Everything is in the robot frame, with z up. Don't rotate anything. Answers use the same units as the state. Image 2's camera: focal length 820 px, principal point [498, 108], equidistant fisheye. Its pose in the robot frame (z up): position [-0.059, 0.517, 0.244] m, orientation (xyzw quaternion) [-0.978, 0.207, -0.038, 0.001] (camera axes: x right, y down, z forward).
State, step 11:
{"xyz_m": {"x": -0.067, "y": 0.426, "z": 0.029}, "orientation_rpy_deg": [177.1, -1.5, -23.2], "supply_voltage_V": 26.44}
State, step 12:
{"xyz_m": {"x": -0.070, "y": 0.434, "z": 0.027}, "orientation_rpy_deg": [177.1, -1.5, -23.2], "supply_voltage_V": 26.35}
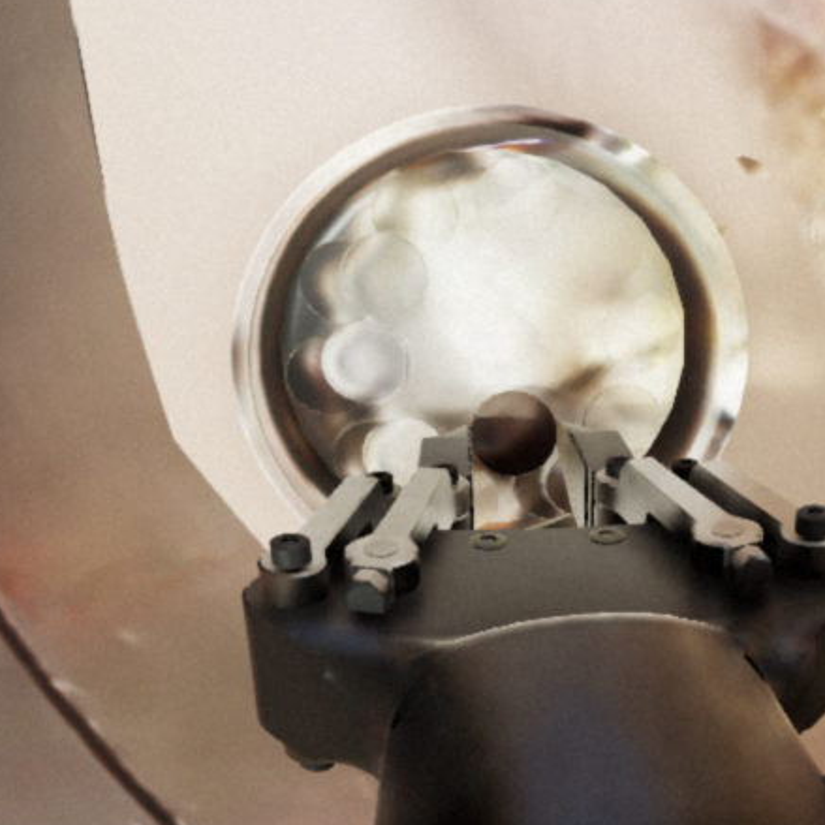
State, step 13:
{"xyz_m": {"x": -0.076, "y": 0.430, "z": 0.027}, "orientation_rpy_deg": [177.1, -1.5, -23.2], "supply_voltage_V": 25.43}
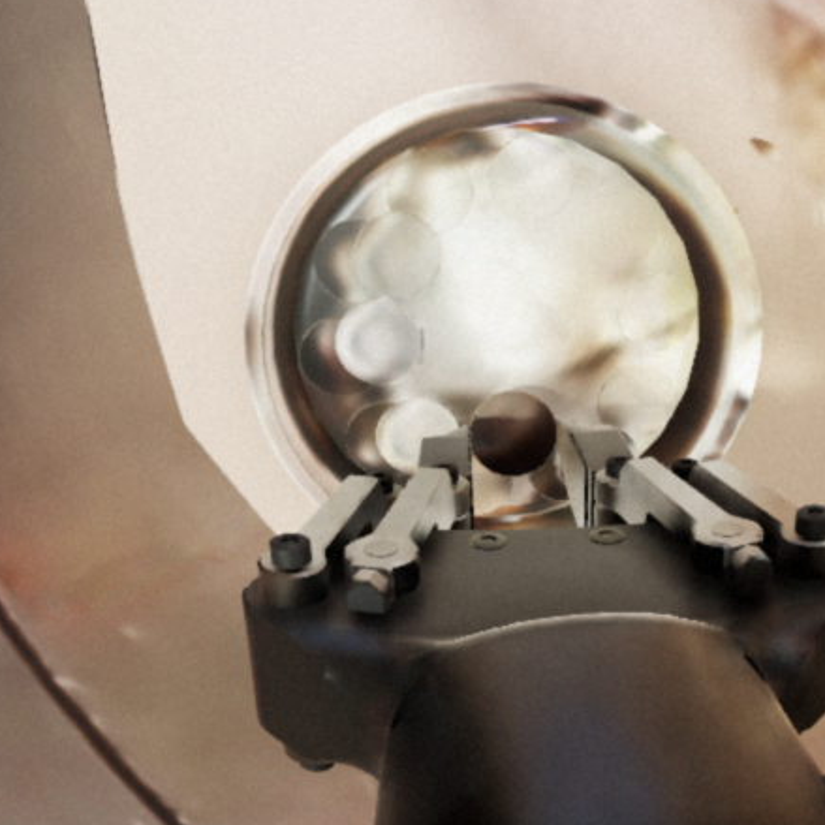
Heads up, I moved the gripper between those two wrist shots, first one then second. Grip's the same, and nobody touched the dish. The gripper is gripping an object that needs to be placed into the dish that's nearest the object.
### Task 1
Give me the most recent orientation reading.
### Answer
[177.1, -1.5, -23.2]

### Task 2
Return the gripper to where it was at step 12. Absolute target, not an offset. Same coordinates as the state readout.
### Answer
{"x": -0.070, "y": 0.434, "z": 0.027}

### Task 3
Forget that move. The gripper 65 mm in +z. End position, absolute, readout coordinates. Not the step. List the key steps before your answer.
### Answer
Now at {"x": -0.076, "y": 0.430, "z": 0.027}
Move by {"x": 0.000, "y": 0.000, "z": 0.065}
x: -0.076 + 0.000 = -0.076
y: 0.430 + 0.000 = 0.430
z: 0.027 + 0.065 = 0.092
Answer: {"x": -0.076, "y": 0.430, "z": 0.092}
